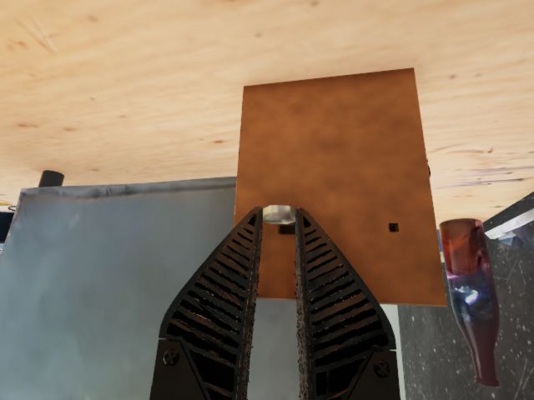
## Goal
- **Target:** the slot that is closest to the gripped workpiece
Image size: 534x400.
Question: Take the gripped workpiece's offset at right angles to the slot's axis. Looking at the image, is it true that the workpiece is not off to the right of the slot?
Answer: Yes
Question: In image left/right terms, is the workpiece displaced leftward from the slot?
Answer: Yes
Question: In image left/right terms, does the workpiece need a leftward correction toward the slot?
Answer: No
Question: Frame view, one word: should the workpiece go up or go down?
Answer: up
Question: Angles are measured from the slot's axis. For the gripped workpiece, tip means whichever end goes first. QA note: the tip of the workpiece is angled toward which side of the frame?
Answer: Left
